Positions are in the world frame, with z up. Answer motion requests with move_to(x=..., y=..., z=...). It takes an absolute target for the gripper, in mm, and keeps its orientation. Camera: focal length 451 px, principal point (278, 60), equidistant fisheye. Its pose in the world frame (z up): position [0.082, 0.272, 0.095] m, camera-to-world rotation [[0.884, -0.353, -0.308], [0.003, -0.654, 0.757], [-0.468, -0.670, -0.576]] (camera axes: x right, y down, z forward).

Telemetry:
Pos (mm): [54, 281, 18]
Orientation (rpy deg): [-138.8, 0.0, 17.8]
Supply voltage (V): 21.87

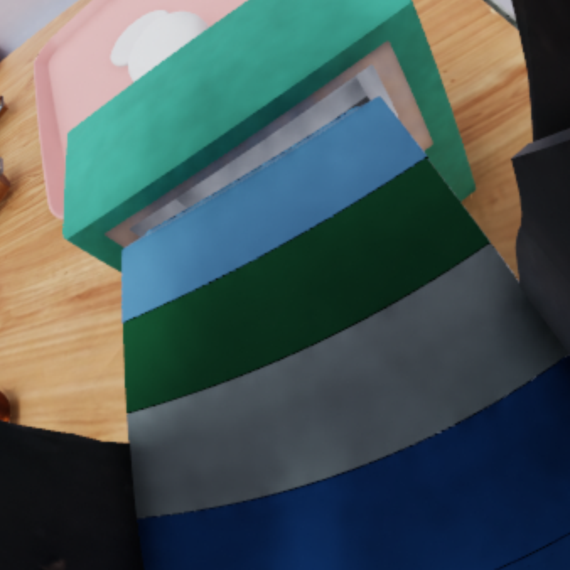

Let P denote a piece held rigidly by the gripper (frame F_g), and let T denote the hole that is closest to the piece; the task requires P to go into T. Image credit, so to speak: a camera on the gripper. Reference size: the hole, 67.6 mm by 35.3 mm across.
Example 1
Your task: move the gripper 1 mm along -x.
move_to(x=53, y=281, z=18)

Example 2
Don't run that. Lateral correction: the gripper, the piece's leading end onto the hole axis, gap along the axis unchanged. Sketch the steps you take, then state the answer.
Now at [54, 281, 18]
Move by [2, 1, -4]
x: 54 + 2 = 56
y: 281 + 1 = 282
z: 18 - 4 = 14
So: move_to(x=56, y=282, z=14)

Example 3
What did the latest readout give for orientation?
[-138.8, 0.0, 17.8]
